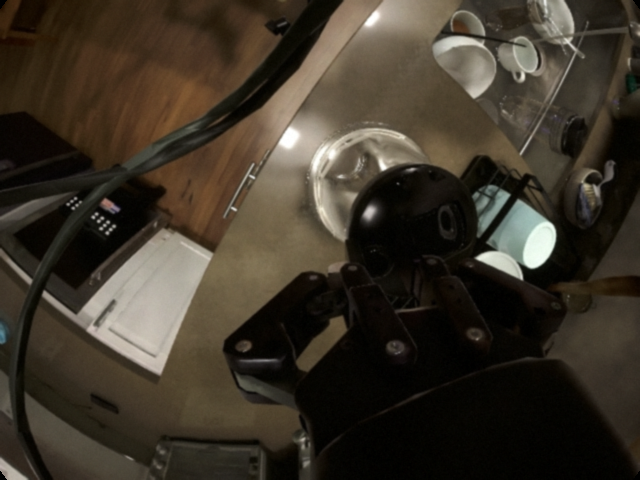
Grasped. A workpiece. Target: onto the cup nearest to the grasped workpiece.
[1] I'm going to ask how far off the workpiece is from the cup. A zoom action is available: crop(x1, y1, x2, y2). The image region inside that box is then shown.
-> crop(190, 70, 490, 370)
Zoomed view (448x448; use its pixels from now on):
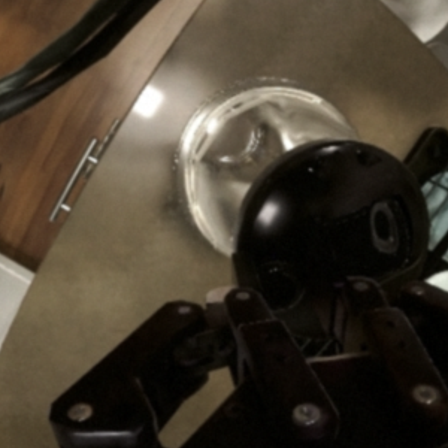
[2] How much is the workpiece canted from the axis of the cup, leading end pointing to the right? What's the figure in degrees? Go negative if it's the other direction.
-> 1
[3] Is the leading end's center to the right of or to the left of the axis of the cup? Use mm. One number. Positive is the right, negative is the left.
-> 22
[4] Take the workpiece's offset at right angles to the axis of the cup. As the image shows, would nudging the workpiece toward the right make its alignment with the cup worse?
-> Yes
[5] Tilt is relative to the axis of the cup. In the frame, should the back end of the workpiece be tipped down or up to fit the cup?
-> down
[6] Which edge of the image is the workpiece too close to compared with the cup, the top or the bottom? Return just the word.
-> bottom
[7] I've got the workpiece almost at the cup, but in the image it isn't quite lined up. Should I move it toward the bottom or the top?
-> top
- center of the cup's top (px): (287, 189)
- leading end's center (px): (332, 240)
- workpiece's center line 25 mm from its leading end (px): (353, 259)
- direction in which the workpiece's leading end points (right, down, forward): [-0.04, -0.35, 0.94]
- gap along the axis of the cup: 10 mm
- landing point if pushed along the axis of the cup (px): (325, 232)
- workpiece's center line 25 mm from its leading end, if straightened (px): (353, 262)
